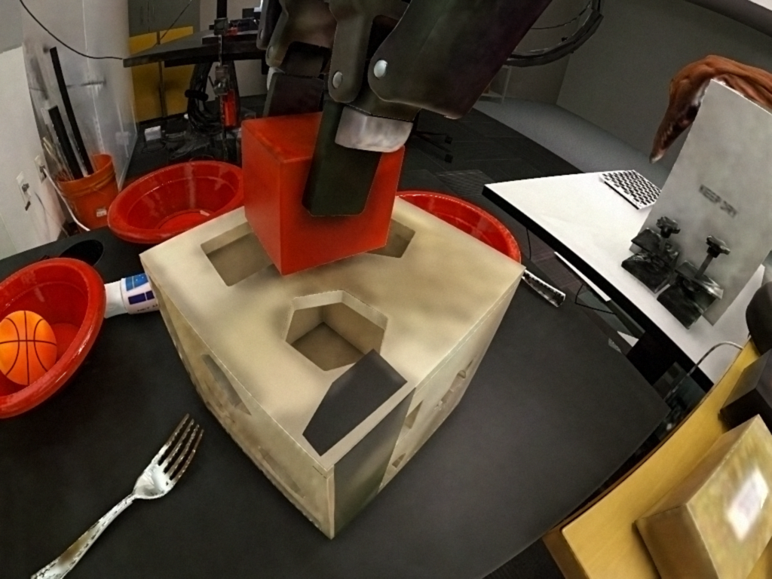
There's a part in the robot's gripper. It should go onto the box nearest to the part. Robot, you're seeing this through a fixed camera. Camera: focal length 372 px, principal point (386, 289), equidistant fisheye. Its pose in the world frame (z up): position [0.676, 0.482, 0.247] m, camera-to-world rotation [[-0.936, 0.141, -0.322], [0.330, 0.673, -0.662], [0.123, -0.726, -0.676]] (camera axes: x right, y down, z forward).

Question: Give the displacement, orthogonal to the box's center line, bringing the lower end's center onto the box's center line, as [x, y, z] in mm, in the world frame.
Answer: [-9.8, 2.4, 0.0]

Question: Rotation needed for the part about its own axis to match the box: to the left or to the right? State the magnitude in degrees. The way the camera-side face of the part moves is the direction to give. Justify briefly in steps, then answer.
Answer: Across its lower end, its midline runs from (261, 244) to (358, 219)
Matched to the box, that would run from (268, 252) to (350, 213)
So it's rolled about 15° to the left
So: right, 15°

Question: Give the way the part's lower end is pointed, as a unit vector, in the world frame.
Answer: [0.03, -0.01, -1.00]

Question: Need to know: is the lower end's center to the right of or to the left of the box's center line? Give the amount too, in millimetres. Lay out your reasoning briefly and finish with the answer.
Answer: Lower end at (312, 231), box at (334, 257)
Gap along the axis ≈ 14.5 mm
Pushed straight on, it lands at (312, 257)
Its miss has a component of 21.9 px to the left
Scale that way ≈ 2.17 px/mm
Offset = 21.9 / 2.17 = 10.1 mm
So: left, 10.1 mm

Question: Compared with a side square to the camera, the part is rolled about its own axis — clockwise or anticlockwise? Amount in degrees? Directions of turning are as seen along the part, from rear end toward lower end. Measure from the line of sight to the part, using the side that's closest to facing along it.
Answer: anticlockwise, 28°

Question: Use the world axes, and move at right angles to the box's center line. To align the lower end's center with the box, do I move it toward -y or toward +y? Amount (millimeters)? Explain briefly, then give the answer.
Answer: Move to the right ≈ 10.1 mm, along [-0.98, 0.22, 0.00]
Move away from the viewer ≈ -0.2 mm, along [-0.22, -0.98, 0.00]
y: 10.1 × 0.22 + -0.2 × -0.98 = 2.4 mm
So: +y, 2.4 mm

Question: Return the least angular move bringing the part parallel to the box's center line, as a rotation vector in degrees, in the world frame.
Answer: [0, 2, 0]

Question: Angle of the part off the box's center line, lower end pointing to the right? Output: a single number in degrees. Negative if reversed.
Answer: -2
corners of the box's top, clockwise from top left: (138, 254), (340, 167), (527, 266), (327, 474)
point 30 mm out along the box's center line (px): (337, 200)
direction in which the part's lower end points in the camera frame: [-0.16, 0.73, 0.67]
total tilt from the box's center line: 2°
